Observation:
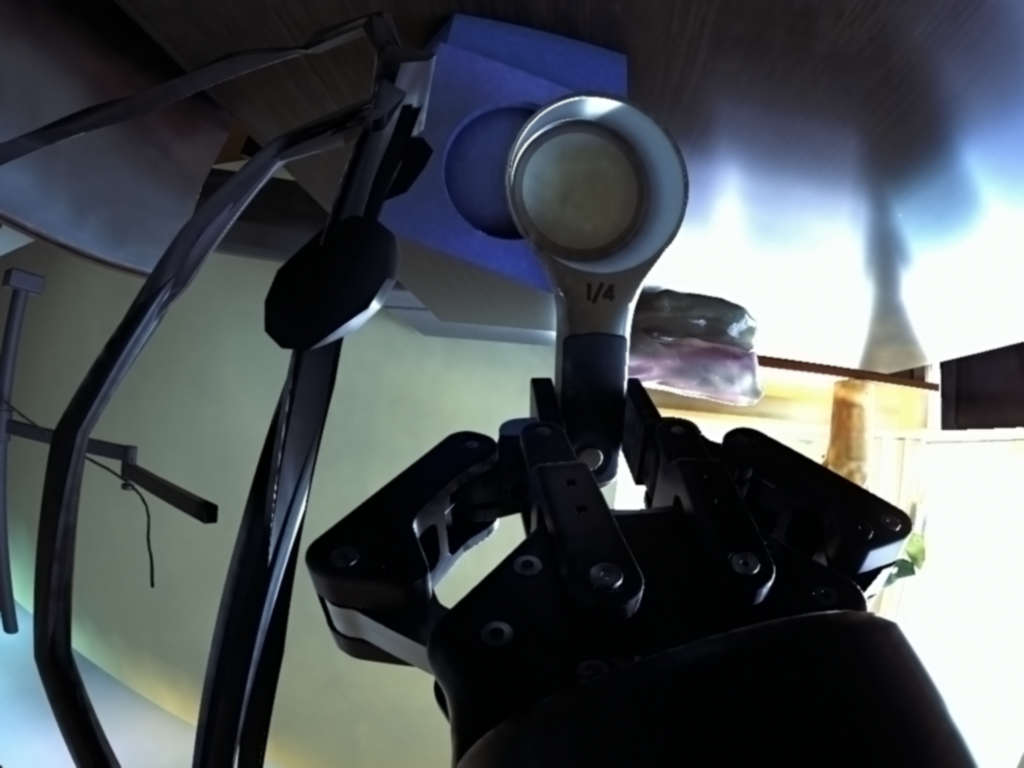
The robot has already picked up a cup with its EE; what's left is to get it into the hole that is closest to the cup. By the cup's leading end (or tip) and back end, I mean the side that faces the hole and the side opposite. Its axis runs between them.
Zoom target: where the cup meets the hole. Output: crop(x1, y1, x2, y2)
crop(390, 40, 780, 430)
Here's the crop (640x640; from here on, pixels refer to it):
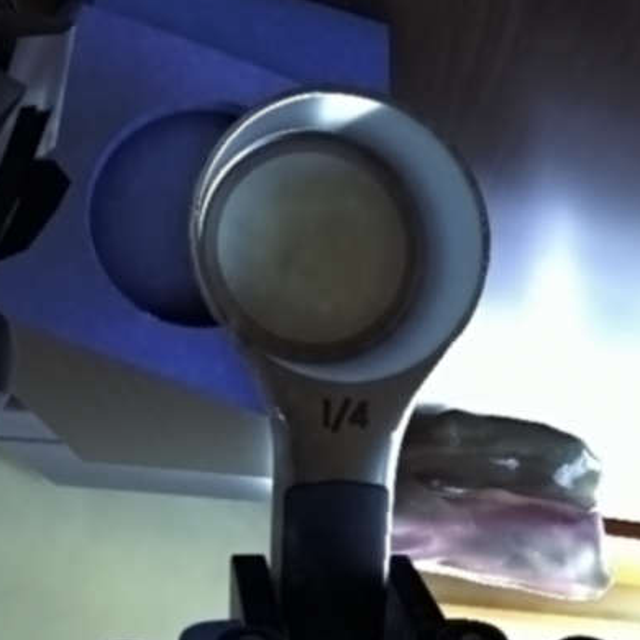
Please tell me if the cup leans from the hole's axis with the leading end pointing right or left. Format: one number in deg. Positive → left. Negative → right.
4.0
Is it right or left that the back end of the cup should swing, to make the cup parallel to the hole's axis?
left
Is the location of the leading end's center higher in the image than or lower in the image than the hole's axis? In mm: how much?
lower, 9 mm
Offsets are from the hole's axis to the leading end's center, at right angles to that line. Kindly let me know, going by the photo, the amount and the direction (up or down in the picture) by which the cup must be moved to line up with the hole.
Up, 9 mm
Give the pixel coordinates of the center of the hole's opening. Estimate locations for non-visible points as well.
(205, 212)
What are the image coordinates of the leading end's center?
(313, 246)
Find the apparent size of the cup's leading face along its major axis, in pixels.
242 px
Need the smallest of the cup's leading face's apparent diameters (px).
230 px
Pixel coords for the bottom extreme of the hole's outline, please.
(205, 329)
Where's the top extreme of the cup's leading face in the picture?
(312, 130)
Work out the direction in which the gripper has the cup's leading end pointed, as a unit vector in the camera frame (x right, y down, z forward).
[-0.13, -0.29, 0.95]
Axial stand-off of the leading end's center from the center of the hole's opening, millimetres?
Hard to tell from nearly end-on: about 7 to 27 mm. A look from the side would help.
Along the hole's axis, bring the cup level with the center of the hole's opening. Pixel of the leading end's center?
(299, 251)
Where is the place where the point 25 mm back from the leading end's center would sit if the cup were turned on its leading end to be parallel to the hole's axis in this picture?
(340, 239)
